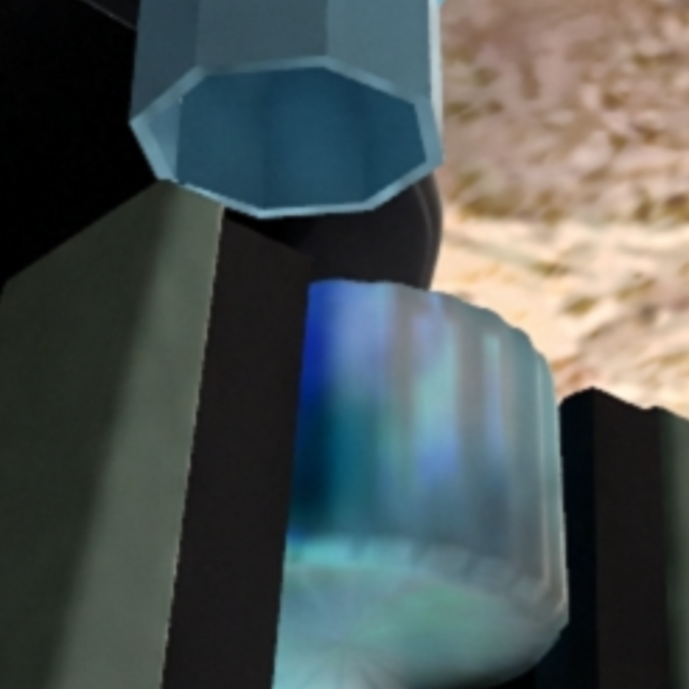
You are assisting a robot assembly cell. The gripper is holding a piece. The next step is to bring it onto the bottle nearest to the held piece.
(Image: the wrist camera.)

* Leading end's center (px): [347, 386]
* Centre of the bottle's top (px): [289, 143]
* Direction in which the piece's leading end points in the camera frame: [0.02, -0.79, 0.61]
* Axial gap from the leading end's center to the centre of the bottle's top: 21.0 mm
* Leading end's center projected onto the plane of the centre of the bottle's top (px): [348, 152]
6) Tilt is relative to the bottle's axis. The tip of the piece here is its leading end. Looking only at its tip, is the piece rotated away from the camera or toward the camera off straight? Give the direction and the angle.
Away from the camera, 6°
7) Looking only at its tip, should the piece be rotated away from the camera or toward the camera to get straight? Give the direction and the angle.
Toward the camera, 6°
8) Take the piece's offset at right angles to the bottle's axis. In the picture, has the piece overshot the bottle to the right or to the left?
It has overshot to the right.
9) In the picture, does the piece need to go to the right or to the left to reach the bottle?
It needs to go to the left.
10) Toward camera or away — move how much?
1.4 mm toward the camera.
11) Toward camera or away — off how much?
1.4 mm away from the camera.
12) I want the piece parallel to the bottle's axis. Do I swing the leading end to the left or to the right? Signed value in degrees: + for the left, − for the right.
+1
